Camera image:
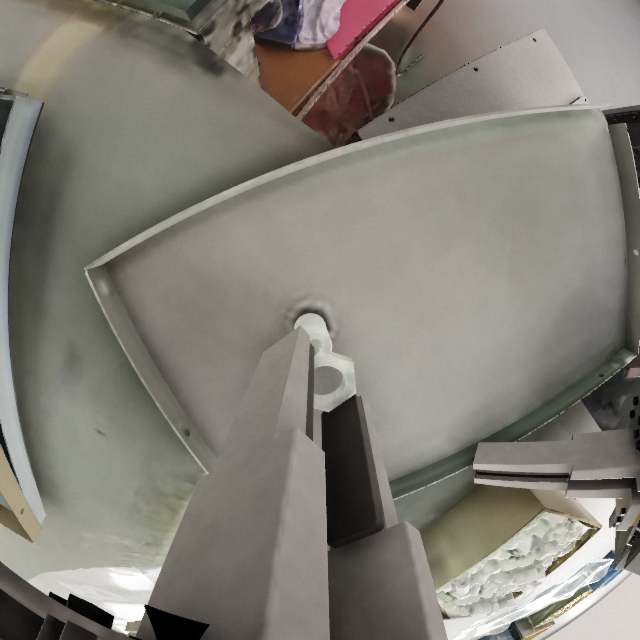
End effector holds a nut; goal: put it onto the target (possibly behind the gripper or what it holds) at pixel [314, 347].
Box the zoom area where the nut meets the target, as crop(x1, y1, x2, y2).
crop(260, 300, 390, 430)
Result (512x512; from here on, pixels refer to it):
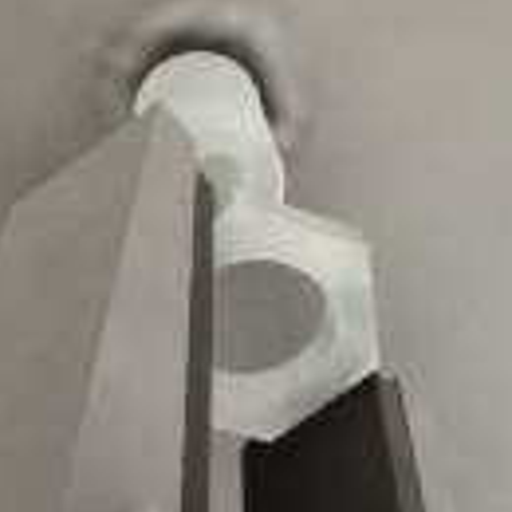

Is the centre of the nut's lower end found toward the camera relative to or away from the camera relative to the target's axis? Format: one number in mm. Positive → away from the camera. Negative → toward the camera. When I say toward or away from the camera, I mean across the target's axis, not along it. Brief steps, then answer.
Leading end at (248, 307), target at (215, 188)
Gap along the axis ≈ 9.4 mm
Pushed straight on, it lands at (235, 249)
Its miss has a component of 63.4 px away from the camera
Scale that way ≈ 11.54 px/mm
Offset = 63.4 / 11.54 = 5.5 mm
=> 5.5
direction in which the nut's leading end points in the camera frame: [-0.10, -0.32, 0.94]
